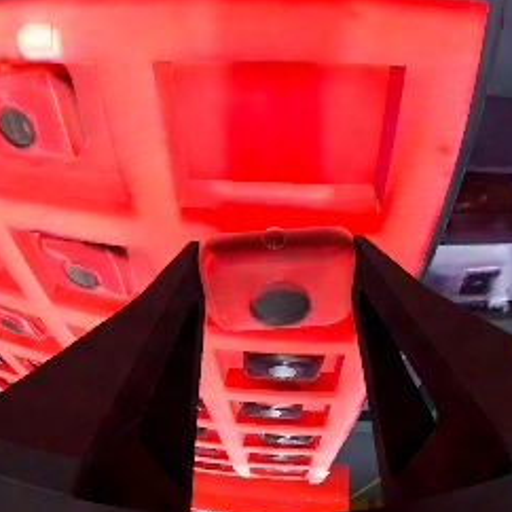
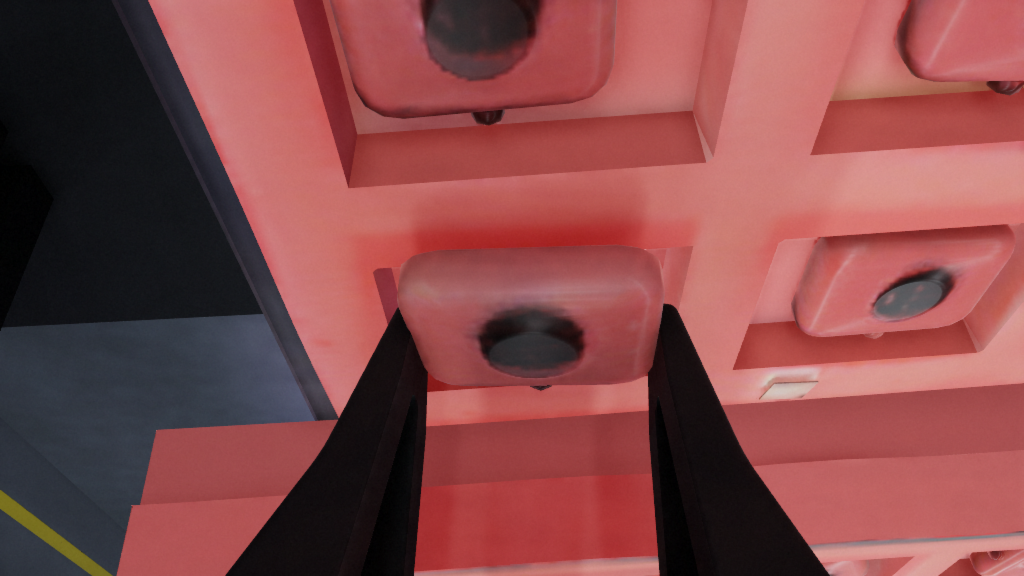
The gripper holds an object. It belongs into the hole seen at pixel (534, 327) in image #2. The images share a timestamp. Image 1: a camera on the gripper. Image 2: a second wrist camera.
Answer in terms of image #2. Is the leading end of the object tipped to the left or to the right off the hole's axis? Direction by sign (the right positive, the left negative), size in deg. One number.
5.7

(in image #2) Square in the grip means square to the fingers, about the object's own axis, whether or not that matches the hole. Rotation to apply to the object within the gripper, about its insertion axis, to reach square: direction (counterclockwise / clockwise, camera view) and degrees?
clockwise, 2.6°

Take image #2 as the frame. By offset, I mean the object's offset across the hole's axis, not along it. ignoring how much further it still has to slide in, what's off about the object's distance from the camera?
it's too close

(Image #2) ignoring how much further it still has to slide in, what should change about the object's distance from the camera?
make it farther

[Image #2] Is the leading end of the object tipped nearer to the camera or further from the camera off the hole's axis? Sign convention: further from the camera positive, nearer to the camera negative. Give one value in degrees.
-5.2

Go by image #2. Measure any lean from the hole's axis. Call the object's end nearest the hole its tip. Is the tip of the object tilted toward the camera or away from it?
toward

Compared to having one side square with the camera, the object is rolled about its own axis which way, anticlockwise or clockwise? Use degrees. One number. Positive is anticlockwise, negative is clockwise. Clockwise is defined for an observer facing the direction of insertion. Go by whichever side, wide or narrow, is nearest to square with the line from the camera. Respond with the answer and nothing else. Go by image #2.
4.5

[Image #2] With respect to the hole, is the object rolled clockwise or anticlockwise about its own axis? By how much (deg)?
anticlockwise, 3.6 deg

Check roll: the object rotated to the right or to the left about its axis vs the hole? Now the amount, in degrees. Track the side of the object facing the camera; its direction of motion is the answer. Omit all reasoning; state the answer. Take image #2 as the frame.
left, 3.6 deg
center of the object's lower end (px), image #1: (278, 272)
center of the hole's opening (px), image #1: (277, 145)
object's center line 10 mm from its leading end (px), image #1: (279, 299)
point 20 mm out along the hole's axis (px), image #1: (272, 195)
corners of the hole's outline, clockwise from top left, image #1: (151, 60), (407, 64), (380, 213), (176, 206)
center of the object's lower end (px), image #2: (534, 301)
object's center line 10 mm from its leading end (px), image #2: (533, 354)
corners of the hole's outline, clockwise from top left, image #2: (370, 267), (694, 245), (663, 374), (406, 393)
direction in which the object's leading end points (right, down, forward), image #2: [0.03, -0.85, 0.53]
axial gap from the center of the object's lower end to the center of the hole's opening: 16.5 mm
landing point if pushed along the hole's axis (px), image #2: (526, 228)
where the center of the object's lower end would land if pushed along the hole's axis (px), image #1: (281, 230)
